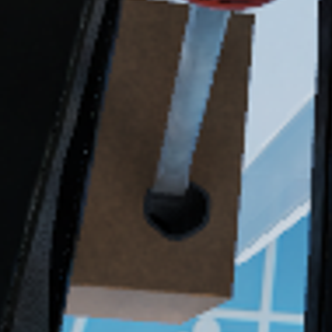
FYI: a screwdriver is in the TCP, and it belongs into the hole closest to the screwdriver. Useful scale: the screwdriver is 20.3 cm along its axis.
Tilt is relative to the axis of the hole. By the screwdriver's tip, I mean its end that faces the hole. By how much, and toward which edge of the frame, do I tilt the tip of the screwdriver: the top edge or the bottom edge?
7° toward the top edge
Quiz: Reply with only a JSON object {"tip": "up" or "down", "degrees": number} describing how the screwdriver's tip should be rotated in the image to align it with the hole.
{"tip": "up", "degrees": 7}
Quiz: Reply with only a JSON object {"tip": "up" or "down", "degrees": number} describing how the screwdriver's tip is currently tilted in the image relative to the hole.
{"tip": "down", "degrees": 7}
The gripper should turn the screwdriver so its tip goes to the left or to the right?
So the tip goes to the left.
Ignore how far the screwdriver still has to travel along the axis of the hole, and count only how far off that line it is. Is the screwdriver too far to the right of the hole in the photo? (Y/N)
N
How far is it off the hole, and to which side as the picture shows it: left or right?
3 mm to the left
